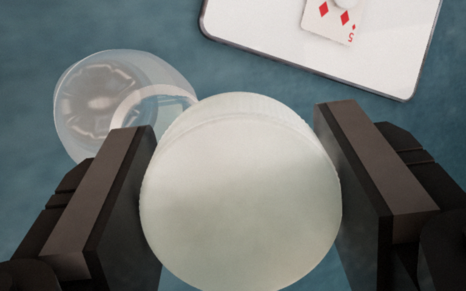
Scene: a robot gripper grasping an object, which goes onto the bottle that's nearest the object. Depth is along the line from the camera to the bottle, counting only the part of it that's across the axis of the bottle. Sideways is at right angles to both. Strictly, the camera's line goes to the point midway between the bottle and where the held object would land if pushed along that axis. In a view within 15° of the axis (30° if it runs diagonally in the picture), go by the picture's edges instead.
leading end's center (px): [238, 171]
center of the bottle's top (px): [176, 144]
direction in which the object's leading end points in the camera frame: [-0.01, -0.33, 0.95]
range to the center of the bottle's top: 11.7 cm
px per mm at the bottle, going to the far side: 3.6
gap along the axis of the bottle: 39 mm
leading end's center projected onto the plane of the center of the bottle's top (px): [183, 143]

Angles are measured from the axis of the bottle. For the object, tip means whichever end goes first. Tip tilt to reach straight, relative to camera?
13° toward the camera.

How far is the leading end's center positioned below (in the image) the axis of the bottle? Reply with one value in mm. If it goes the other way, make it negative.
-1

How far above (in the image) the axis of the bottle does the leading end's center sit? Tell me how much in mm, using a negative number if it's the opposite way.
1

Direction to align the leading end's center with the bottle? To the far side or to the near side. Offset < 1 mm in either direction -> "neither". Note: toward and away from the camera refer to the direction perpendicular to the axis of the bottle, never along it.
near side

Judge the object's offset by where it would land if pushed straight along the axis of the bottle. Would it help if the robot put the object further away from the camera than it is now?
No

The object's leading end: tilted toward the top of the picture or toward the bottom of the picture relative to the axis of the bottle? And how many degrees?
up, 19°

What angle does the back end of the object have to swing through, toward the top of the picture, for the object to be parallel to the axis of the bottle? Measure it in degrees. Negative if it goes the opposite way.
19
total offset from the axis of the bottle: 2 mm
